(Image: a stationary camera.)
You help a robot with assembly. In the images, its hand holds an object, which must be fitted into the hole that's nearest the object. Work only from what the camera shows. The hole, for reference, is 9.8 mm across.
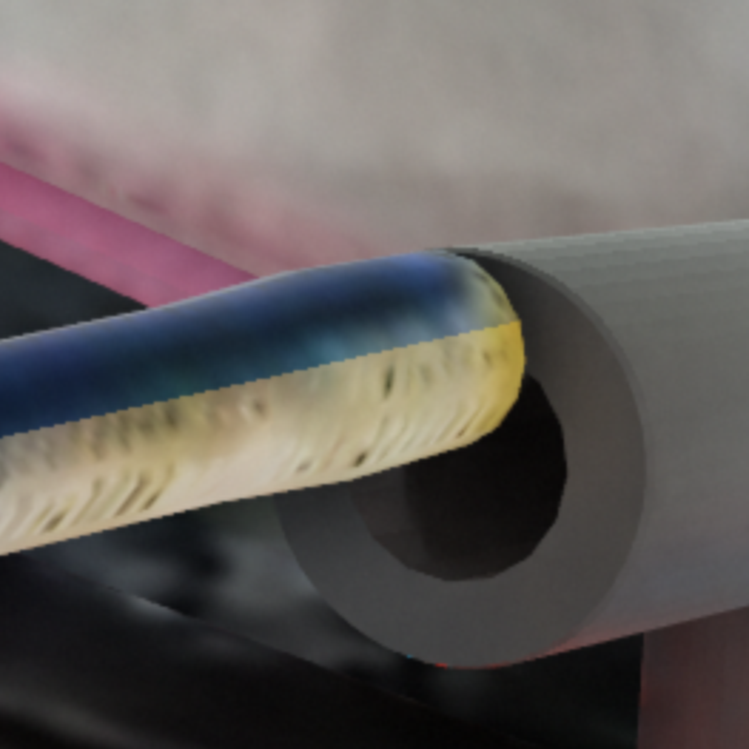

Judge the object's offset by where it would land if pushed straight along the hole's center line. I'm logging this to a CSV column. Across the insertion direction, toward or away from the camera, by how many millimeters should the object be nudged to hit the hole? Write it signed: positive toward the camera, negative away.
-0.9
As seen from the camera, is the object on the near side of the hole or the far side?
near
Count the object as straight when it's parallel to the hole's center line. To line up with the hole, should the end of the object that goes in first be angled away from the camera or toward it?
away
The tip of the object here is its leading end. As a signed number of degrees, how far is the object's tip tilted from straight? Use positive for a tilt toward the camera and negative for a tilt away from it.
+6°
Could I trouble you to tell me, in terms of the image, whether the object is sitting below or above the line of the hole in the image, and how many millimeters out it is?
Above, 4.5 mm
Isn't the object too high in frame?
Yes
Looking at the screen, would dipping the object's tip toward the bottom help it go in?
Yes
